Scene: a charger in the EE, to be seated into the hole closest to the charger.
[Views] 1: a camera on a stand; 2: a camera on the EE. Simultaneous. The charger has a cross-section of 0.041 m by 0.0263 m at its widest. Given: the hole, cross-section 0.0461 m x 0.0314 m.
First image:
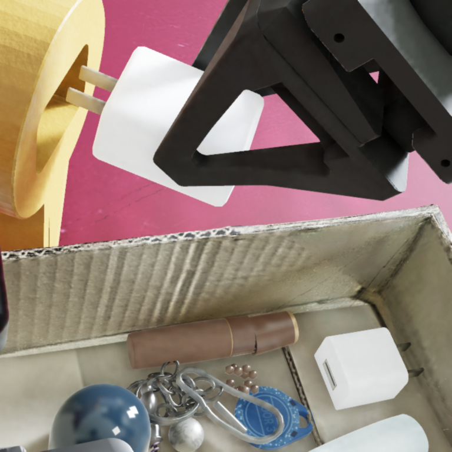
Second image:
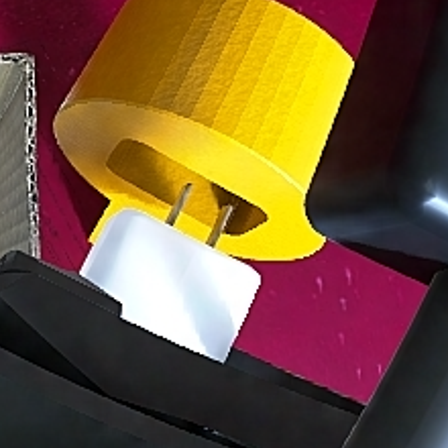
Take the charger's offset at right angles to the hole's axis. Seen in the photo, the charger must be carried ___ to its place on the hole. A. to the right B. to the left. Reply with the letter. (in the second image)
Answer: B
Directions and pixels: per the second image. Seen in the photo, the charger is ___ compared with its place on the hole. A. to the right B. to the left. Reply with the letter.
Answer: A
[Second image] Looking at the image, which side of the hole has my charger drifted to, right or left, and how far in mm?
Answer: Right, 6.5 mm
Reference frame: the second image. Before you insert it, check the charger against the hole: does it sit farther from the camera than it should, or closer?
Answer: Closer
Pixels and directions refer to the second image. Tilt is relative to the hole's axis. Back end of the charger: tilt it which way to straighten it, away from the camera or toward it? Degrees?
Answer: Toward the camera, 5°
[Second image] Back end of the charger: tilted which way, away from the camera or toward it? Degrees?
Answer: Away from the camera, 5°
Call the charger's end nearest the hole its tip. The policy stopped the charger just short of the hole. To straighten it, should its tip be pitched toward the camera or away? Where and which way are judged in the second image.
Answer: Its tip should be pitched away from the camera.
